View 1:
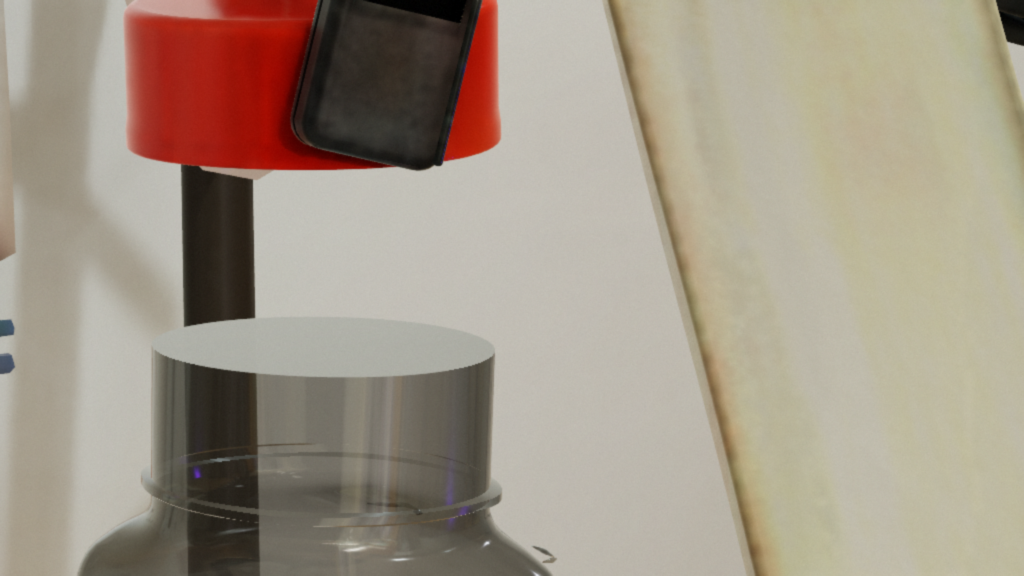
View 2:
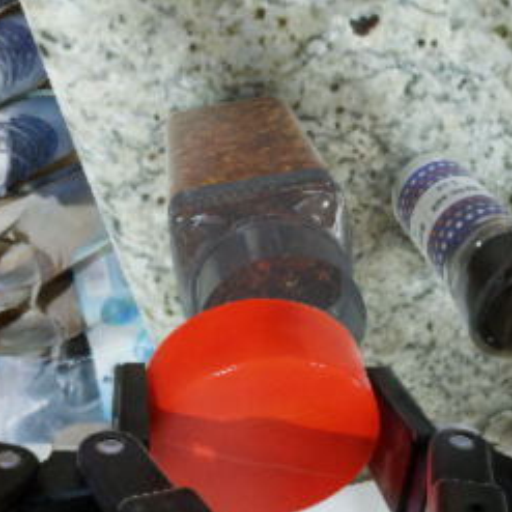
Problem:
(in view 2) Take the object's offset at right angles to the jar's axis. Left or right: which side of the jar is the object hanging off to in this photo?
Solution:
left

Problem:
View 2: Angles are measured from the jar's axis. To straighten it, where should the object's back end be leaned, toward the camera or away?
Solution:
It should be leaned toward the camera.

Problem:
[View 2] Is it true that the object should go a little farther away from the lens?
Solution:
Yes

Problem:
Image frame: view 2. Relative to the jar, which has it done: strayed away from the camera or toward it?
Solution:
toward
